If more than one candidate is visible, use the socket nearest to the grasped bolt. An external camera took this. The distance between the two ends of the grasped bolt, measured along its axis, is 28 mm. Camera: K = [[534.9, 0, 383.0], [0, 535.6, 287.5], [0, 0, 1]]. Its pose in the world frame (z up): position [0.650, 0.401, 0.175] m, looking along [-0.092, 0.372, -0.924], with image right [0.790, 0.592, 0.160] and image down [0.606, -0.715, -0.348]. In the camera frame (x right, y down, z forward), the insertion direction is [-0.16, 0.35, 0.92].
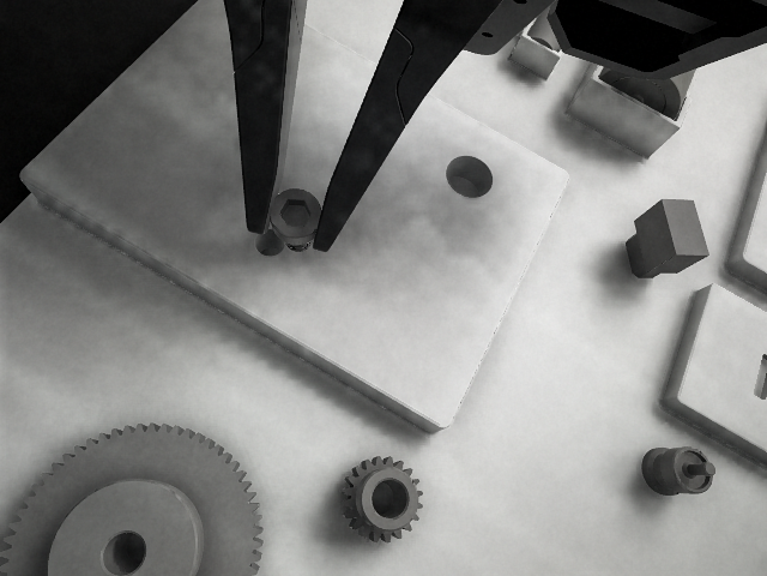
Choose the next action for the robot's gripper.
Swing the grasped bolt's rear end 3° right and 13° away from the camera, pivoting on its bottom. Move the grasped bolt 8.7 mm left and 3.3 mm away from the camera. Then slide it straight in.
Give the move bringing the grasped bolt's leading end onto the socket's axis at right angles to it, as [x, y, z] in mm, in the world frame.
[-8.7, -3.3, 0.0]
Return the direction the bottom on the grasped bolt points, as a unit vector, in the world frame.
[-0.11, 0.19, -0.97]
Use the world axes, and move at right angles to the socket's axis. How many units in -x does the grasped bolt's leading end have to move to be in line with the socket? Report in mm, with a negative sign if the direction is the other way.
+8.7
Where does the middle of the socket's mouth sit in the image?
[269, 242]
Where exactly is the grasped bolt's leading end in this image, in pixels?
[298, 238]
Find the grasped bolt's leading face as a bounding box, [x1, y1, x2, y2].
[284, 225, 312, 252]
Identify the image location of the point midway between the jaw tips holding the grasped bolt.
[293, 242]
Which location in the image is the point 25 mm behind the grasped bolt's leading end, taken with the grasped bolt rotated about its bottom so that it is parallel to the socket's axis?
[300, 196]
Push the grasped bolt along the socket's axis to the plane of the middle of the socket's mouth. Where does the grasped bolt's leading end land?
[298, 251]
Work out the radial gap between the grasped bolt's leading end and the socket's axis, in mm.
9.3 mm
